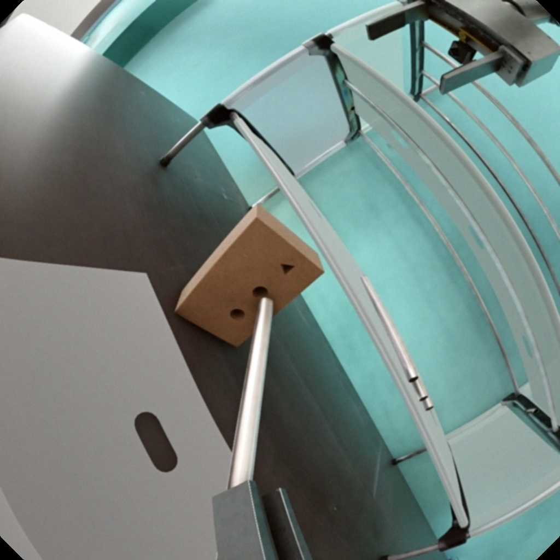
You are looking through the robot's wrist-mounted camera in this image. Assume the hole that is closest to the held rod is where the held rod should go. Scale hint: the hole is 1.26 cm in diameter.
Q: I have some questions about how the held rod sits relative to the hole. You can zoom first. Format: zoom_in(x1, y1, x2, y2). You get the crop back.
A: zoom_in(220, 260, 320, 360)
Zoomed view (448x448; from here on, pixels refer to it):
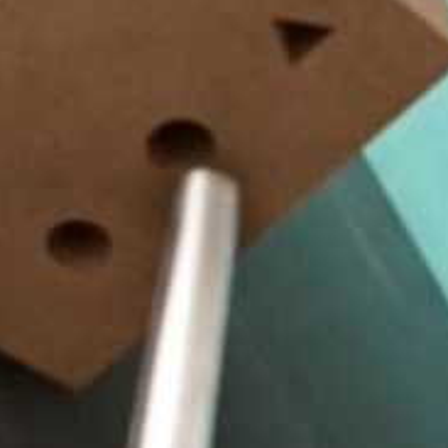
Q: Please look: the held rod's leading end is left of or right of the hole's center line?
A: Right
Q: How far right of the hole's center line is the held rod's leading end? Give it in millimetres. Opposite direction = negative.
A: 4.5
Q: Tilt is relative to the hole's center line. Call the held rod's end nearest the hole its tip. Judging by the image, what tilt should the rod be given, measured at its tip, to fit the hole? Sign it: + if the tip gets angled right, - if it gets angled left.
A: -7.2°
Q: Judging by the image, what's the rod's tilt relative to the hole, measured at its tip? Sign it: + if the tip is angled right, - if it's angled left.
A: 7.2°
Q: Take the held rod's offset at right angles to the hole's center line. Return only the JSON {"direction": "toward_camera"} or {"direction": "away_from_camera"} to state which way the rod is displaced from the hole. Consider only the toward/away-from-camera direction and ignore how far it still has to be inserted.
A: {"direction": "away_from_camera"}
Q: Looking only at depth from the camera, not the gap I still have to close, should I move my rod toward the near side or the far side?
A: Toward the near side.
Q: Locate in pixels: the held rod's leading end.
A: (208, 195)
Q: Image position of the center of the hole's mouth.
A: (181, 148)
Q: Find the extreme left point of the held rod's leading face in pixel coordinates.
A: (175, 193)
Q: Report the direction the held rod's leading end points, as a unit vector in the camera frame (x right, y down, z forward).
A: [0.06, -0.58, 0.81]
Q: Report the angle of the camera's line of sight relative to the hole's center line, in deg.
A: 37.8
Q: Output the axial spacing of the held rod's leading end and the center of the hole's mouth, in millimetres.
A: 3.5
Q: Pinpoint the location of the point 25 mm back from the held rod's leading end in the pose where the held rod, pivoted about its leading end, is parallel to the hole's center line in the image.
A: (211, 295)
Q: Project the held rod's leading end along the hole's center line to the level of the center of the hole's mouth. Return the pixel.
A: (207, 182)
